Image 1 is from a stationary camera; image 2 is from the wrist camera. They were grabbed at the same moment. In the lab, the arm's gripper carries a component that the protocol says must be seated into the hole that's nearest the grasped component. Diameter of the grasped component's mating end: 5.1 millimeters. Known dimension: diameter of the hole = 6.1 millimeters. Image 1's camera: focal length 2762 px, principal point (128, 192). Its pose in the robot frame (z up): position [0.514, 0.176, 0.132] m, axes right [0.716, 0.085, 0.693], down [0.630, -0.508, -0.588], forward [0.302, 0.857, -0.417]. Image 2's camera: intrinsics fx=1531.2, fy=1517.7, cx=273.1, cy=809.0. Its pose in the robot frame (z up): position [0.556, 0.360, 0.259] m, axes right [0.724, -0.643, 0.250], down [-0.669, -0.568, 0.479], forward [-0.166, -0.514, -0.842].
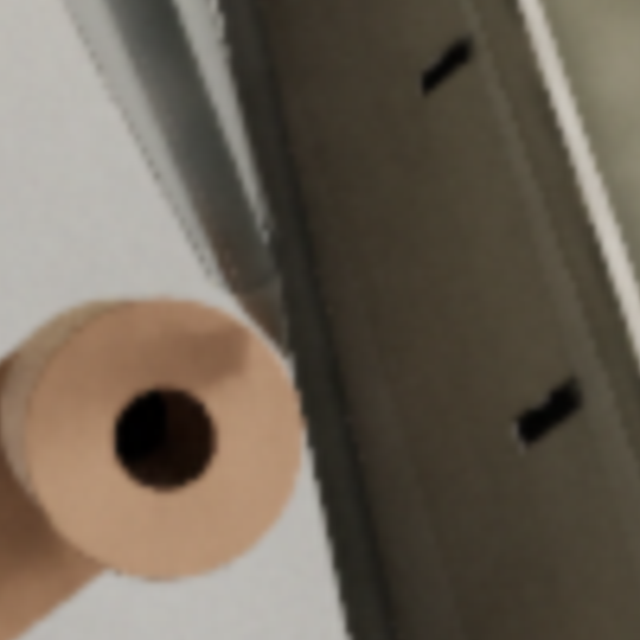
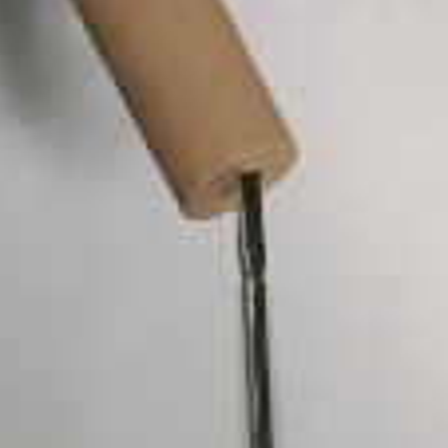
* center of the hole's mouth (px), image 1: (165, 439)
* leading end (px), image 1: (276, 340)
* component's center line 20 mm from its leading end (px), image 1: (227, 217)
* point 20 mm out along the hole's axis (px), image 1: (203, 458)
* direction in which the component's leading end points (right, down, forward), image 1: [0.18, 0.37, 0.91]
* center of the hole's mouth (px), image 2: (241, 184)
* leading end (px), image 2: (247, 173)
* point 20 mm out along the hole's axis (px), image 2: (315, 325)
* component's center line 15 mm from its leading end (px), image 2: (254, 297)
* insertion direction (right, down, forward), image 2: [-0.47, -0.88, -0.05]
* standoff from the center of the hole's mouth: 2.0 mm
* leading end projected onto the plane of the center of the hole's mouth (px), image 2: (240, 158)
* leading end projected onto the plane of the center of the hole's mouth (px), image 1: (271, 339)
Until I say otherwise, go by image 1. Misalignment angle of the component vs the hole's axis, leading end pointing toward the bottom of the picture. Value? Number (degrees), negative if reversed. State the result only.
+19.5
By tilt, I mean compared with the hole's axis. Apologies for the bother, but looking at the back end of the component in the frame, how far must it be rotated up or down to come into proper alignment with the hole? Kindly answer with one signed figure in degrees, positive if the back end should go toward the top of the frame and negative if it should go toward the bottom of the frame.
-19.5°
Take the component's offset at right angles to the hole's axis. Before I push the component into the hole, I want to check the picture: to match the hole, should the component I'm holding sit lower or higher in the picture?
lower
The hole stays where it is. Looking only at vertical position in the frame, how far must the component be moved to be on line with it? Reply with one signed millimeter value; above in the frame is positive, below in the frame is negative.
-5.9 mm
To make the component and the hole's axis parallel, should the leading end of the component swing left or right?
left
